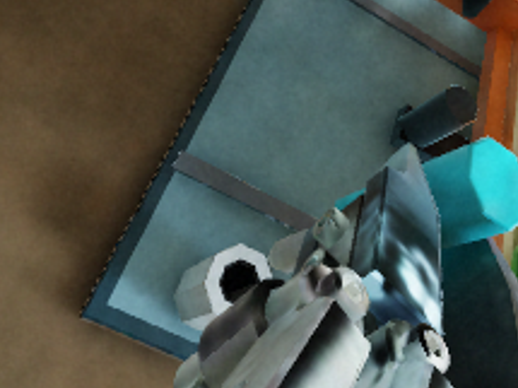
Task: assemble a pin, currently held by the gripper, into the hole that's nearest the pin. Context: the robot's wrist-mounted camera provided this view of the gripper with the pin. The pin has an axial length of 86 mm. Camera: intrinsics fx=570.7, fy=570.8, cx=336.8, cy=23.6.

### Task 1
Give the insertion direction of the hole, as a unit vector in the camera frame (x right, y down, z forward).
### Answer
[-0.47, 0.47, 0.74]

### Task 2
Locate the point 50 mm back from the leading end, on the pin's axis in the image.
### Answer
[382, 221]

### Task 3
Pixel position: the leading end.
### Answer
[275, 258]

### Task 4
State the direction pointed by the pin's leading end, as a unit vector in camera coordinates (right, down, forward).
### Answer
[-0.57, 0.45, 0.68]

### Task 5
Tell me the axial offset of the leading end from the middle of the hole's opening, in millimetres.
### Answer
24 mm

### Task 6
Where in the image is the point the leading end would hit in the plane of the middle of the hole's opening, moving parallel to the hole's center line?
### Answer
[246, 271]

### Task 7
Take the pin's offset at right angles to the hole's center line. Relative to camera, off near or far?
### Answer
Far

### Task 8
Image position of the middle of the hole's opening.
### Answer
[240, 282]

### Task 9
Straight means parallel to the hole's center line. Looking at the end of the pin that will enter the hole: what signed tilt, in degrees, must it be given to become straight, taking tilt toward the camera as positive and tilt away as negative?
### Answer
-7°

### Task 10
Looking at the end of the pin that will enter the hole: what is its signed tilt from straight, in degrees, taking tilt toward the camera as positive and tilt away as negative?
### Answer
7°

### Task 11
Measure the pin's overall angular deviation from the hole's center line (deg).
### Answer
7°
